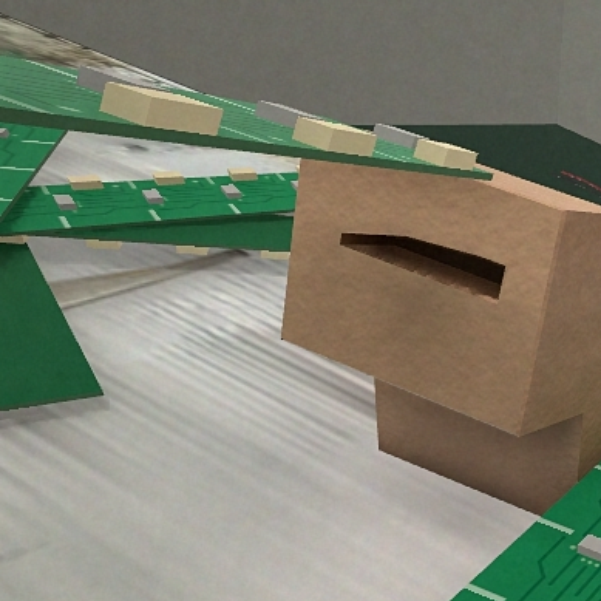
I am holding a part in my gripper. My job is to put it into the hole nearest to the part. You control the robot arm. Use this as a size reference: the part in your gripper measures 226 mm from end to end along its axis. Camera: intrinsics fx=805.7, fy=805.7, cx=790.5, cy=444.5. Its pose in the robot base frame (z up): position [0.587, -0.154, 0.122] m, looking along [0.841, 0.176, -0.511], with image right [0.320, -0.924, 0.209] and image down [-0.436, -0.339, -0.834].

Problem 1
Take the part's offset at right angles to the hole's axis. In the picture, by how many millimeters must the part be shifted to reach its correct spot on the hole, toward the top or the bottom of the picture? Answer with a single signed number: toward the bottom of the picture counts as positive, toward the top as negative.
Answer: +18.2 mm

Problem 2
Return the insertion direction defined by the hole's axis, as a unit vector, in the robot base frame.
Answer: [0.97, 0.00, -0.24]

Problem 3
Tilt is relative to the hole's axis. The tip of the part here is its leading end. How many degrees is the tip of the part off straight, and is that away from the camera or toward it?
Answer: 4.7°, away from the camera

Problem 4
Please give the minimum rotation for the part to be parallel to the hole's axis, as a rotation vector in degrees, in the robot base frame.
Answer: [-1, 0, -5]

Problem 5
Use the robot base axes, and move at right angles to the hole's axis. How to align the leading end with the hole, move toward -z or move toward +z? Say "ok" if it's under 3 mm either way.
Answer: -z

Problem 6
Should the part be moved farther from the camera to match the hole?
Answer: Yes

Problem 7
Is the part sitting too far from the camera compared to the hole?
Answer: No

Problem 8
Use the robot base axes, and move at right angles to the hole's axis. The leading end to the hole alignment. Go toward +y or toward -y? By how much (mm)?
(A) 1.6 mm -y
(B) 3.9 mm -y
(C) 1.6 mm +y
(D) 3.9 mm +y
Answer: C

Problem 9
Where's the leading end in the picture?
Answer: x=408, y=142

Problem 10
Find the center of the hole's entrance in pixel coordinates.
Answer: x=420, y=254

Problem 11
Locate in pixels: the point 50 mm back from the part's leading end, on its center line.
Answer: x=98, y=87

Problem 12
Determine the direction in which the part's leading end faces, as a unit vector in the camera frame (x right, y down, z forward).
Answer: [0.18, -0.24, 0.95]

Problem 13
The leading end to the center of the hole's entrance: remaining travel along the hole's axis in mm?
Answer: 8.6 mm

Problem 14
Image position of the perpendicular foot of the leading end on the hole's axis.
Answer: x=384, y=255

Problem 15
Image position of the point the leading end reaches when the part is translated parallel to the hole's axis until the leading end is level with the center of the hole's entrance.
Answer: x=444, y=148
